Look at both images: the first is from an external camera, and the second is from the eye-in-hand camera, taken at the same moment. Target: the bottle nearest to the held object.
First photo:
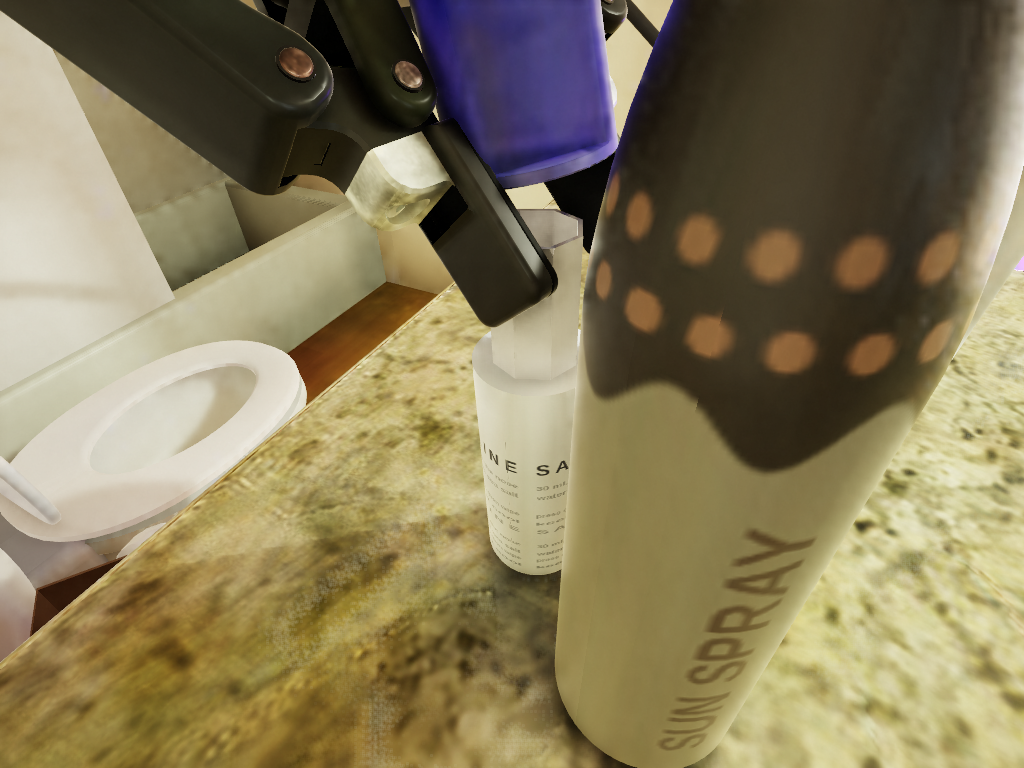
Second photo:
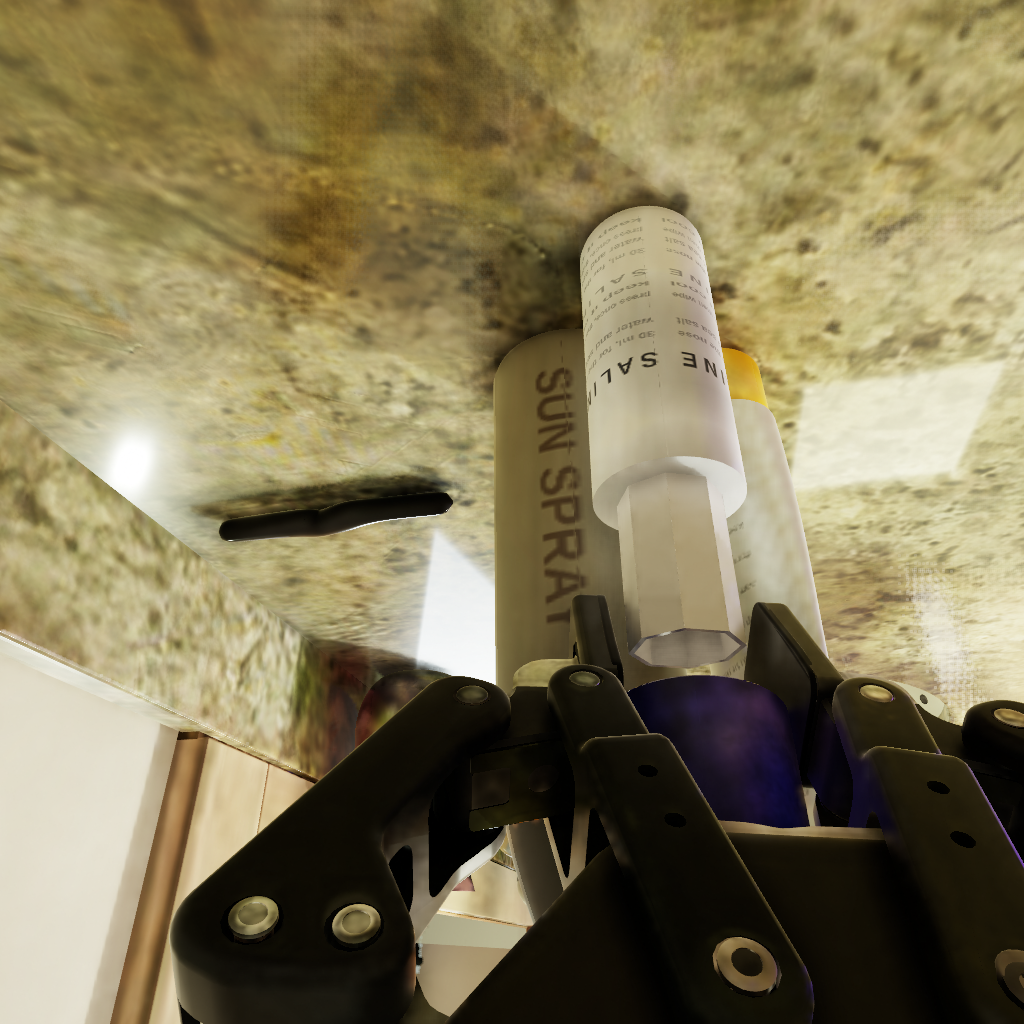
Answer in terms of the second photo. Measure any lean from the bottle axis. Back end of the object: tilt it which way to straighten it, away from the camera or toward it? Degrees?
Away from the camera, 12°
